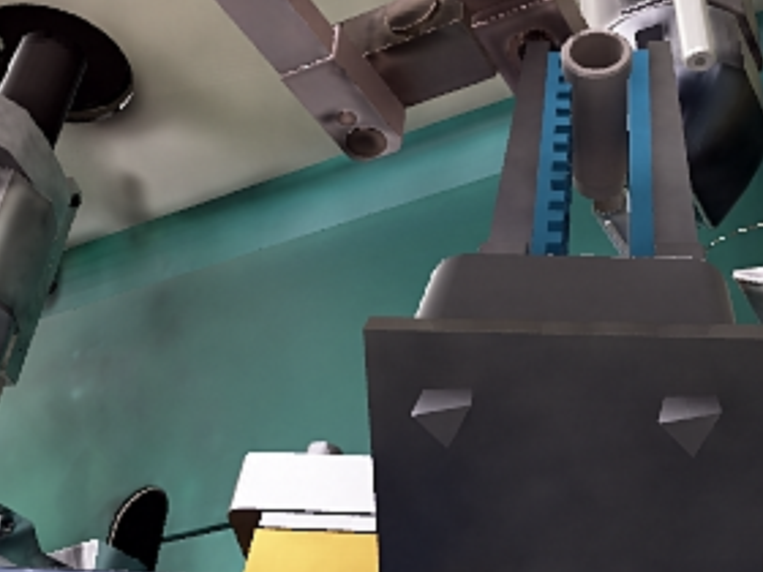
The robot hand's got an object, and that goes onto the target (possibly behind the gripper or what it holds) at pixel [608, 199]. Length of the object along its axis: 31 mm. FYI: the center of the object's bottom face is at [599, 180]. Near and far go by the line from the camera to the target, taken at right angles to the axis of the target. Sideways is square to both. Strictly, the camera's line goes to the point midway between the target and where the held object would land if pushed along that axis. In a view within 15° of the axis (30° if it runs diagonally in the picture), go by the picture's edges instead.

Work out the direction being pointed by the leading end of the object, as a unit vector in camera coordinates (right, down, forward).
[0.08, 0.67, 0.74]

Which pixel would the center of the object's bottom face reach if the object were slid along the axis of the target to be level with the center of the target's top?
[609, 195]

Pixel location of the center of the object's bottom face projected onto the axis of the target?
[598, 183]

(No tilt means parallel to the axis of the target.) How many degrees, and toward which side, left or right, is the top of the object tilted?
20 degrees, right

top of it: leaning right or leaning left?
right

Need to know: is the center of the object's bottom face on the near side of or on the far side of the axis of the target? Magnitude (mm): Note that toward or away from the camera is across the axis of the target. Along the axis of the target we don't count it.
1 mm to the far side

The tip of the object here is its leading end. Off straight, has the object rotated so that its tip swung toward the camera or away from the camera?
Away from the camera

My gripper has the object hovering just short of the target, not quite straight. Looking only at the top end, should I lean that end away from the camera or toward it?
Away from the camera.
